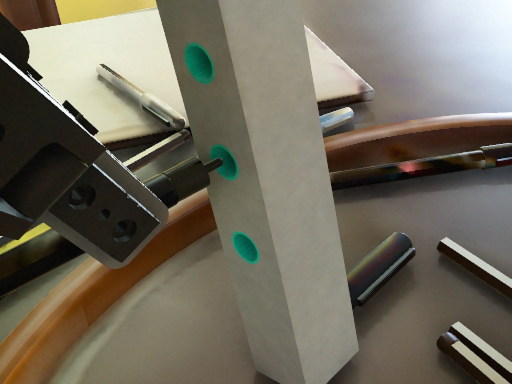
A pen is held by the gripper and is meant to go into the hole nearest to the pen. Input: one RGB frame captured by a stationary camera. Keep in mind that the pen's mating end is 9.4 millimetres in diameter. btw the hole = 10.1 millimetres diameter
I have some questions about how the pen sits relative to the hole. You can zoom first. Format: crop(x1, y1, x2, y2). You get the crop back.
crop(150, 90, 290, 230)
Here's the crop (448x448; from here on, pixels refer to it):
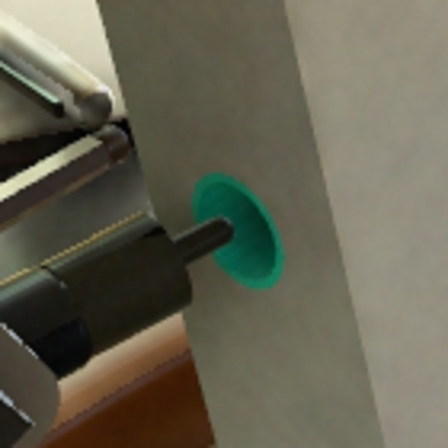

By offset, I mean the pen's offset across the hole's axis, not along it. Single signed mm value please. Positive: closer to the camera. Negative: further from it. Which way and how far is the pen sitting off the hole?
2.7

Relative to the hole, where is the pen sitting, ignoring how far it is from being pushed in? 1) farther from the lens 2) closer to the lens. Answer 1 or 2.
2

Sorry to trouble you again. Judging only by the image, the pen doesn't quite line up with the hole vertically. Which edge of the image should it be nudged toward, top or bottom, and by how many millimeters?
Bottom, 0.8 mm

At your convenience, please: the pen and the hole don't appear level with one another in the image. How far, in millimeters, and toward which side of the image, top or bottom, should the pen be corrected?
Toward the bottom, 0.8 mm

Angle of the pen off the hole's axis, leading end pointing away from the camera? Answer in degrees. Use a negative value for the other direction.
-12.7

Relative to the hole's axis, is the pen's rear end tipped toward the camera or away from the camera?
away
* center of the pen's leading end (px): (232, 225)
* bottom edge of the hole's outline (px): (266, 278)
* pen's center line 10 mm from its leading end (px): (138, 273)
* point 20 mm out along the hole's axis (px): (75, 333)
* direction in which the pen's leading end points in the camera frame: [0.81, -0.45, 0.37]
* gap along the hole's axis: 0.19 cm
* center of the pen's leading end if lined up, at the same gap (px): (222, 240)
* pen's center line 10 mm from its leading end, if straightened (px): (151, 274)
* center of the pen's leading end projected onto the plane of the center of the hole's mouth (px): (246, 215)
